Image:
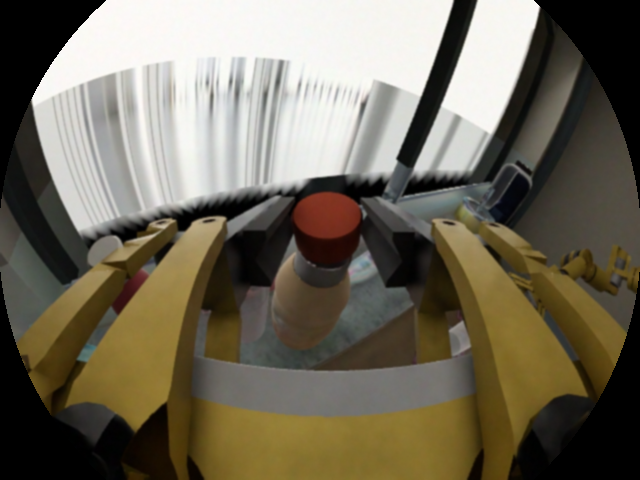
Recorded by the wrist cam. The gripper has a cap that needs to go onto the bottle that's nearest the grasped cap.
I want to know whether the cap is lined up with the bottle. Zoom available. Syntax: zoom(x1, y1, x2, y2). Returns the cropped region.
zoom(260, 180, 380, 300)
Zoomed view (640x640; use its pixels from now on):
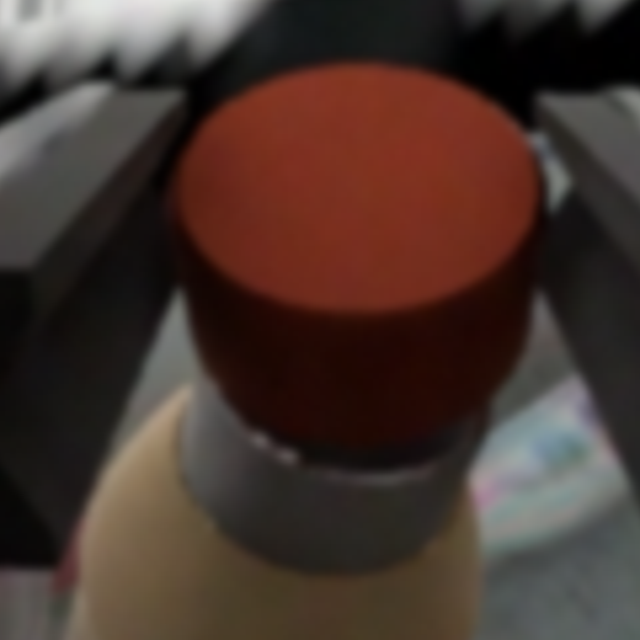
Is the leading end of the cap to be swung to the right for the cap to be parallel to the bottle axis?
No
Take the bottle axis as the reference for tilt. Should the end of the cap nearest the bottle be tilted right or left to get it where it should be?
left
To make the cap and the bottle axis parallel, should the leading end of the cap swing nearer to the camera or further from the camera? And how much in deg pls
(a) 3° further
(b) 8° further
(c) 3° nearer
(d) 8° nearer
d
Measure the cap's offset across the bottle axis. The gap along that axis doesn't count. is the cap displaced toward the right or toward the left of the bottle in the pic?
toward the left
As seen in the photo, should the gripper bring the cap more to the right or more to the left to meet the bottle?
It should bring it more to the right.
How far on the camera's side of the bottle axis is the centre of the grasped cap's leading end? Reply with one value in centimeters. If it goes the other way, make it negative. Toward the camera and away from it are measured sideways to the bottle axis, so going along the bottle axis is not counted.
-0.38
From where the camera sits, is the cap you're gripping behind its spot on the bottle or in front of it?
Behind
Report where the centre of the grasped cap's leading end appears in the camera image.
x=360, y=302
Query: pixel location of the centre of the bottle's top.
x=351, y=364
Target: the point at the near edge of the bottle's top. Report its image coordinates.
x=313, y=479
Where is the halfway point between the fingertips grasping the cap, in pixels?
x=360, y=177
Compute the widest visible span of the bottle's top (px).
306
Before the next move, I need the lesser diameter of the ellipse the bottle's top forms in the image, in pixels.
219
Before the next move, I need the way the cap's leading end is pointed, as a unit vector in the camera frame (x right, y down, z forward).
[0.03, 0.64, 0.77]
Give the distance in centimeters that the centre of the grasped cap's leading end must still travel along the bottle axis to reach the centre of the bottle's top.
0.63 cm
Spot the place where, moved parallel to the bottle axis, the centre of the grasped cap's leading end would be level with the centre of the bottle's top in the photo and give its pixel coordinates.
x=347, y=339
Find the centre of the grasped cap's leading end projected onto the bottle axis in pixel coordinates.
x=364, y=327
